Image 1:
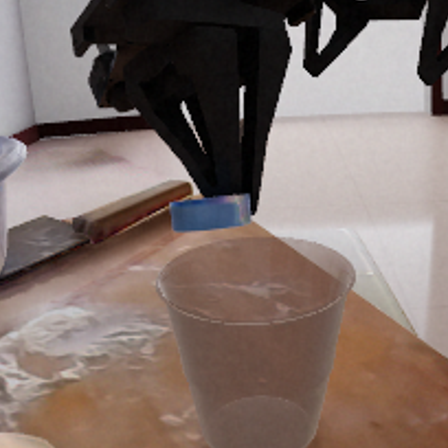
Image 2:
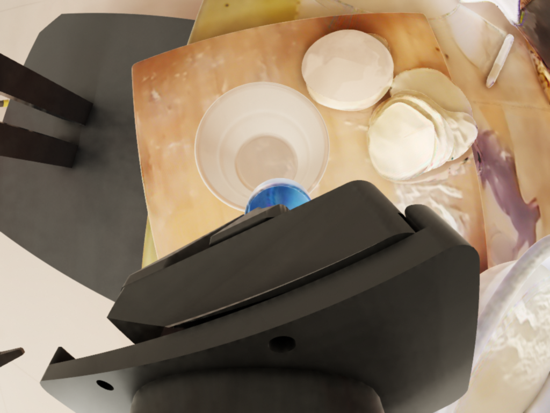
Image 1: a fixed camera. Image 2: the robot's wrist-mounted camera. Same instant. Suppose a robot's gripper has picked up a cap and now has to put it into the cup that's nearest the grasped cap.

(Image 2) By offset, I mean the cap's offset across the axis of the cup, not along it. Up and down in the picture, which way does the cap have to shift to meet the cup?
Up
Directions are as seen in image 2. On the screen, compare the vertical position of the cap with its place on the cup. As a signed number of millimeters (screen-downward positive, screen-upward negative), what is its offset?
+34.9 mm
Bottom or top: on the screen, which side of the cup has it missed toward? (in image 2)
bottom
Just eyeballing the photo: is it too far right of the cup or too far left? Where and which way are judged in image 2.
It's too far right.
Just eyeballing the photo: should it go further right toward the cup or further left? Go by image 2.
It should go further left.
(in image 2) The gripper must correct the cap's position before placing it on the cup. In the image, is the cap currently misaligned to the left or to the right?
To the right
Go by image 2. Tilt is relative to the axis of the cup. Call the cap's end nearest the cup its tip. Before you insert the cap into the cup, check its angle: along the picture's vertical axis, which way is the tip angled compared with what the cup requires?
Up
